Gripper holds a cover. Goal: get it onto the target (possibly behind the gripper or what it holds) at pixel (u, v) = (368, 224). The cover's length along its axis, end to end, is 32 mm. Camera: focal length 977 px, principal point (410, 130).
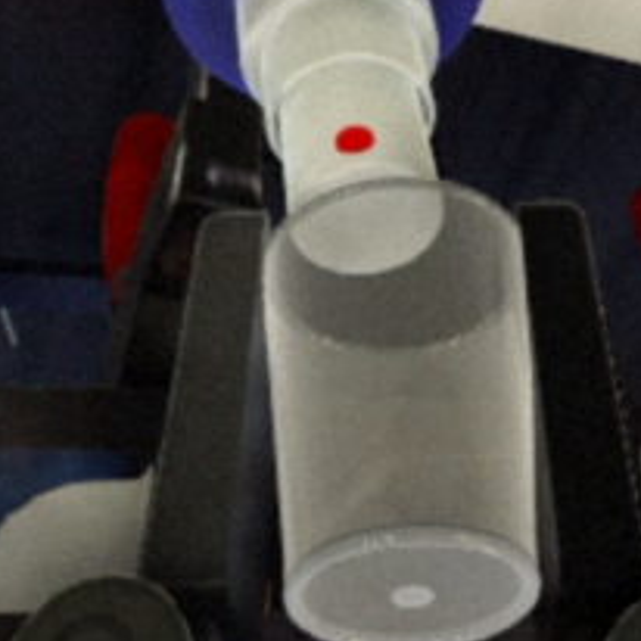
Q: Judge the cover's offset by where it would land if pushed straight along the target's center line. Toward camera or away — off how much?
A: 7 mm toward the camera.
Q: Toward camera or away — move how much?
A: 7 mm away from the camera.
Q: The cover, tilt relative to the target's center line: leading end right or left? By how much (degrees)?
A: 6° right
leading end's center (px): (396, 271)
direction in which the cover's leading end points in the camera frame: [-0.05, -0.66, 0.75]
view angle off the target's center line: 46°
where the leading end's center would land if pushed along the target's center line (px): (378, 177)
